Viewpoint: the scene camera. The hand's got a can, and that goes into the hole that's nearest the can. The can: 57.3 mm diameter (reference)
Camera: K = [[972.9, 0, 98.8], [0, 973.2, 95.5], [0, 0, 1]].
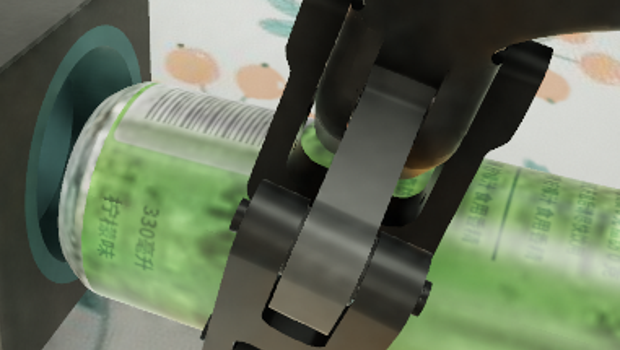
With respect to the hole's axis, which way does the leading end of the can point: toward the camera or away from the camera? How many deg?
1° away
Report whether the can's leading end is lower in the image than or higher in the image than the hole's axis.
lower
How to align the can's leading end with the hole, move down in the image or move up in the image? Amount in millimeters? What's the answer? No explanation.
5.9 mm up
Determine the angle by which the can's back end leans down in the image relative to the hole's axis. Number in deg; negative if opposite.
3
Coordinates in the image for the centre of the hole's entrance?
[90, 154]
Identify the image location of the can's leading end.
[104, 180]
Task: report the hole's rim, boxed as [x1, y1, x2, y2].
[36, 46, 135, 262]
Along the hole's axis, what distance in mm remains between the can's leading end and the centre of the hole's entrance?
4.6 mm
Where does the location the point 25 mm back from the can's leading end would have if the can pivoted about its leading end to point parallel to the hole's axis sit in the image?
[192, 199]
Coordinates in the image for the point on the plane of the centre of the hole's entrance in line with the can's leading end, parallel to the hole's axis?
[89, 177]
